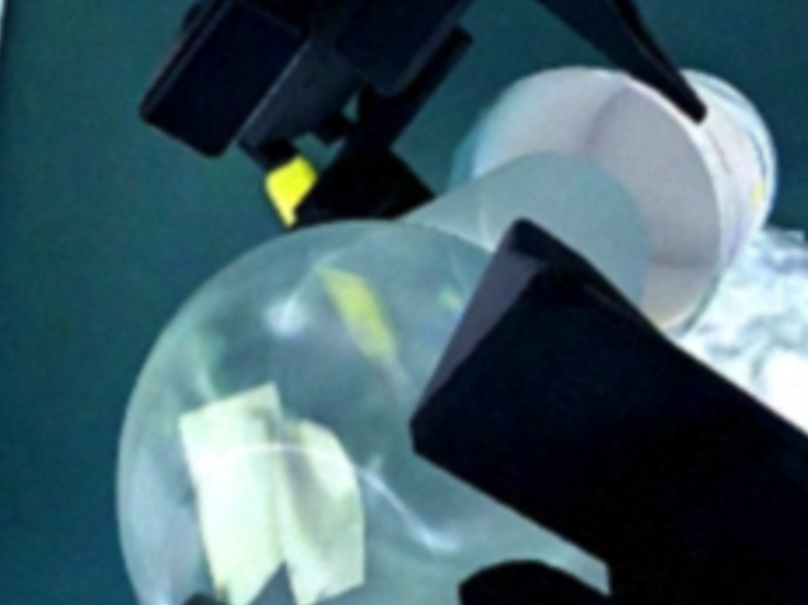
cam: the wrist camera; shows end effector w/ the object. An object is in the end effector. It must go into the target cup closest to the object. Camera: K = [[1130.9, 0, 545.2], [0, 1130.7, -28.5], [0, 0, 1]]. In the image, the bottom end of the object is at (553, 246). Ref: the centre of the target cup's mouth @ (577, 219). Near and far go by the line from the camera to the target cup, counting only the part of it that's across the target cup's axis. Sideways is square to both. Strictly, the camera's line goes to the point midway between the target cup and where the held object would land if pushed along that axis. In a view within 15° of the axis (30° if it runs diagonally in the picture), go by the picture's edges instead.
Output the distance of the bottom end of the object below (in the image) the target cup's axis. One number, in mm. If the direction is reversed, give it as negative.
3.6
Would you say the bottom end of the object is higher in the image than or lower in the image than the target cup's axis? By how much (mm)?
Lower, 3.6 mm
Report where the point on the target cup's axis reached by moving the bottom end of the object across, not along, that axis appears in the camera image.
(548, 233)
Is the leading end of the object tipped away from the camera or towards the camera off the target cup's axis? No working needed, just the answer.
Away
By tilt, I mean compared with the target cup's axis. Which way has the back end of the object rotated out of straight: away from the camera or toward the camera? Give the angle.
Toward the camera, 4°
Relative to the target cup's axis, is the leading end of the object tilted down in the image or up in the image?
Up
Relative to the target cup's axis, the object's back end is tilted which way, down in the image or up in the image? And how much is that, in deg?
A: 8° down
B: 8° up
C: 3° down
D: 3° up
A
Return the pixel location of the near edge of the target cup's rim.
(701, 153)
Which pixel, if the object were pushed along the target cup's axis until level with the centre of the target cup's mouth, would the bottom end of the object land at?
(582, 231)
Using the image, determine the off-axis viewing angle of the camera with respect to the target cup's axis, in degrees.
21°
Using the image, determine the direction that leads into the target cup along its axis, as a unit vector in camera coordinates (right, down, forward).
[0.34, 0.04, 0.94]
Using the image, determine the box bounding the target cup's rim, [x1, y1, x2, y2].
[447, 75, 720, 364]
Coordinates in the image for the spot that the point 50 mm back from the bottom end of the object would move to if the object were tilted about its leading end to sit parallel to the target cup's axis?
(479, 287)
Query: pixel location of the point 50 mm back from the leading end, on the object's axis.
(506, 309)
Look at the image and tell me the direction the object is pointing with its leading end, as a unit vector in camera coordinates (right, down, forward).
[0.22, -0.05, 0.97]
